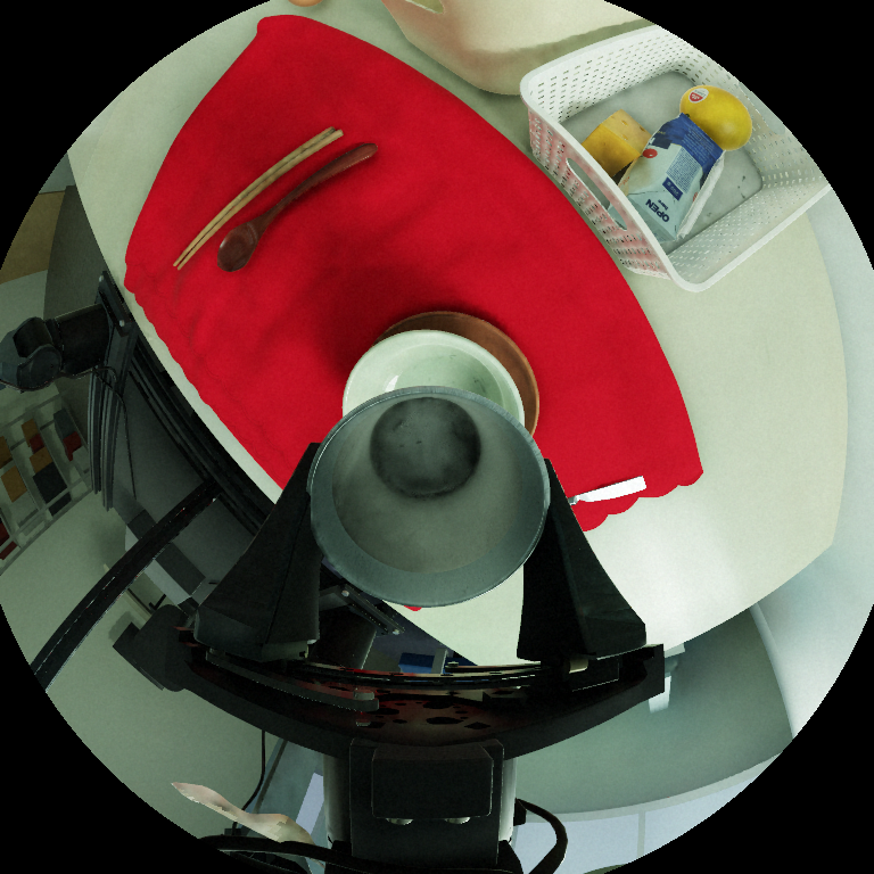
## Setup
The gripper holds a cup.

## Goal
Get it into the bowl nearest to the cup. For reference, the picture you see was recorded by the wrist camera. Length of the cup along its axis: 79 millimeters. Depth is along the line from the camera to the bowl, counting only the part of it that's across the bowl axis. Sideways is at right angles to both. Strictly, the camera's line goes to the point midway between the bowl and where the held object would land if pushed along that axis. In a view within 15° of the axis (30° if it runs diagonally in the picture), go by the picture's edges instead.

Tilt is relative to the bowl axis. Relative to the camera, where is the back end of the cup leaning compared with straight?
Toward the camera

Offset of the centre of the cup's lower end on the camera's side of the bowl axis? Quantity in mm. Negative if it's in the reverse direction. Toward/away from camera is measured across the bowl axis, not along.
10.9

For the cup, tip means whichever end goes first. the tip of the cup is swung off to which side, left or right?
left

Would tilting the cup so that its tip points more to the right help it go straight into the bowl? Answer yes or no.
yes
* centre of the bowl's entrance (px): (428, 425)
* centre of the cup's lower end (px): (425, 448)
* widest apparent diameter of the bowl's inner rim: 177 px
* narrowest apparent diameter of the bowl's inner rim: 157 px
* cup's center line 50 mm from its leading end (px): (427, 481)
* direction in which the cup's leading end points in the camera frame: [-0.05, -0.22, 0.97]
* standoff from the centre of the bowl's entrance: 45.3 mm
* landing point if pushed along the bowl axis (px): (440, 415)
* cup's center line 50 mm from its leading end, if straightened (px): (398, 506)
